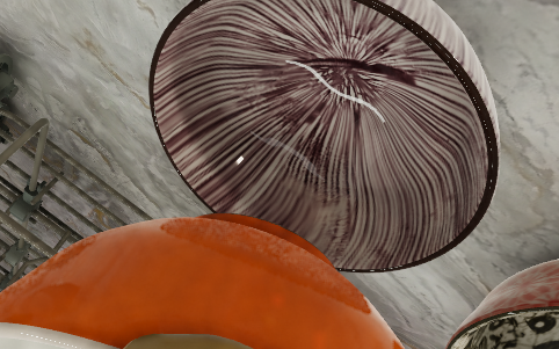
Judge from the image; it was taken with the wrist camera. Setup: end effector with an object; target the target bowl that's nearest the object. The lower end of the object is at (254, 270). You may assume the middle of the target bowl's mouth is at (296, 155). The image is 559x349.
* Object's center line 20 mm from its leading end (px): (231, 328)
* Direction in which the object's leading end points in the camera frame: [0.37, -0.75, 0.54]
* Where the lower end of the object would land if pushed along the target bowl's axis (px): (307, 179)
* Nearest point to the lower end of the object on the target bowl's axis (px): (238, 246)
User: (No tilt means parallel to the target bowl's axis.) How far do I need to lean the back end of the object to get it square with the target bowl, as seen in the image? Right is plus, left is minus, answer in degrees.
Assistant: -8°
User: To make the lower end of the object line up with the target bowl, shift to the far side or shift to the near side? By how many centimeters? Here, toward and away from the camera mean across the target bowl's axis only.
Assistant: Near side, 0.7 cm
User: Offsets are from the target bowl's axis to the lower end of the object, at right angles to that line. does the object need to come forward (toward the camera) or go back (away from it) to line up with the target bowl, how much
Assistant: forward, 7 mm
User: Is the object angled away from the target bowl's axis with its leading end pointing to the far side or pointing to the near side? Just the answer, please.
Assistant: Far side
